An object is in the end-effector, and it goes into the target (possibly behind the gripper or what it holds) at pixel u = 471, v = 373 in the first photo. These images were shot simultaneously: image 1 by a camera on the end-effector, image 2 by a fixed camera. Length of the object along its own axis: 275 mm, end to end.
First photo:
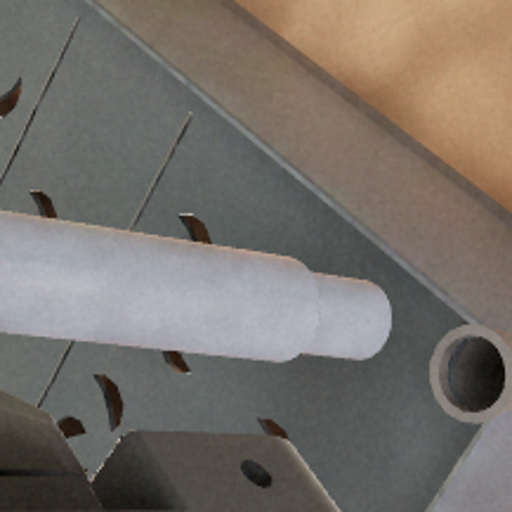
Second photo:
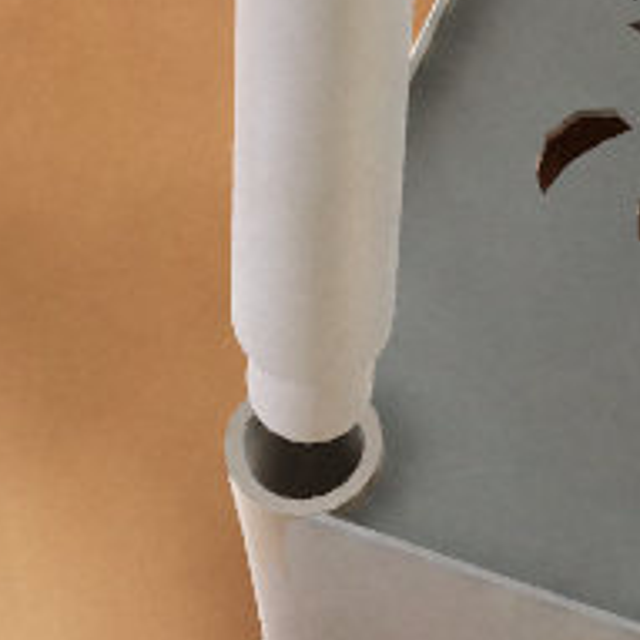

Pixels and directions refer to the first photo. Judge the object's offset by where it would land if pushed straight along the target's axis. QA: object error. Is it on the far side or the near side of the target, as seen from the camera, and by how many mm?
Far side, 2 mm
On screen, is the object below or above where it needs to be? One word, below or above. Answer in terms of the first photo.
above
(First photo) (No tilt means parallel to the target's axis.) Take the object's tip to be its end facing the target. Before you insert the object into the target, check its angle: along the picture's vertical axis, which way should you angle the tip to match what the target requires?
Up
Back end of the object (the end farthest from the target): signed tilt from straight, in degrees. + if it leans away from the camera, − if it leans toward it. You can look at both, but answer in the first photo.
6°
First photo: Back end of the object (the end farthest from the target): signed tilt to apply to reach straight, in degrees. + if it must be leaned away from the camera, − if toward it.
-6°
